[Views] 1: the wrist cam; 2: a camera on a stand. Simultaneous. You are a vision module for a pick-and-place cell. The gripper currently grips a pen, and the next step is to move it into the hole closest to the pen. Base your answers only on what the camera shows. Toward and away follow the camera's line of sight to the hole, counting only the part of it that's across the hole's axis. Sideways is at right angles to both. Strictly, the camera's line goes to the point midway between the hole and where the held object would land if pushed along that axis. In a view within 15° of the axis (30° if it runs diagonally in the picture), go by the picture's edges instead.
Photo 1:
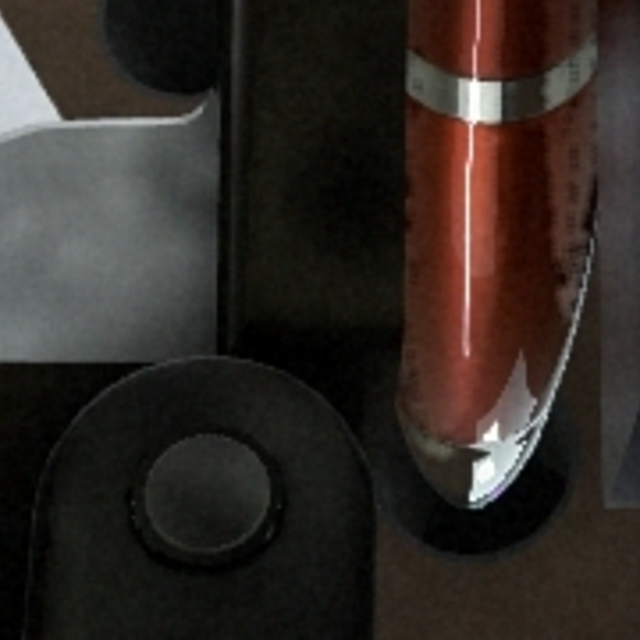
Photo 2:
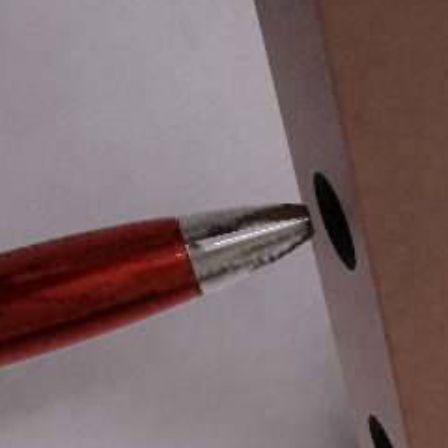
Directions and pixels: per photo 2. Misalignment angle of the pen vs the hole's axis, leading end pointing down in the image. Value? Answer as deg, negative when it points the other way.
3
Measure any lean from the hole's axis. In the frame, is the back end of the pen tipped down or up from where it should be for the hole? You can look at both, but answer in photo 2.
up
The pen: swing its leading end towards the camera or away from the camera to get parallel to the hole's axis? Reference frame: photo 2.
away
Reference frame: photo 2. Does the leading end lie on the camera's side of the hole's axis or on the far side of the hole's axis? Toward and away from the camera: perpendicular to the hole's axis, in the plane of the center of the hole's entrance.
camera's side
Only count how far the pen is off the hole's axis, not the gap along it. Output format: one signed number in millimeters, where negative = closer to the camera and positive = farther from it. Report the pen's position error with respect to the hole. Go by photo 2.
-2
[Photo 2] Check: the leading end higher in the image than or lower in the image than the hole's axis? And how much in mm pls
1 mm higher
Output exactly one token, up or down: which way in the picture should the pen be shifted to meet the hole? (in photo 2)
down
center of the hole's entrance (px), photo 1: [474, 457]
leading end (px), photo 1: [468, 482]
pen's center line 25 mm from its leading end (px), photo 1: [474, 292]
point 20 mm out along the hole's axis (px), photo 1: [433, 355]
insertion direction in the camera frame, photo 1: [0.07, 0.49, 0.87]
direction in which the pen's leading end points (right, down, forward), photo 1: [-0.07, 0.61, 0.79]
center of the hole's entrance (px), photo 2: [334, 221]
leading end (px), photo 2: [311, 219]
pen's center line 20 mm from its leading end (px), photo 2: [151, 267]
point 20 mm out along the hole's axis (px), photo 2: [181, 278]
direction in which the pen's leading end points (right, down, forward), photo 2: [0.95, -0.30, 0.04]
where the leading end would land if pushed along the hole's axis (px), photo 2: [335, 210]
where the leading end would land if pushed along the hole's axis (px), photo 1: [474, 497]
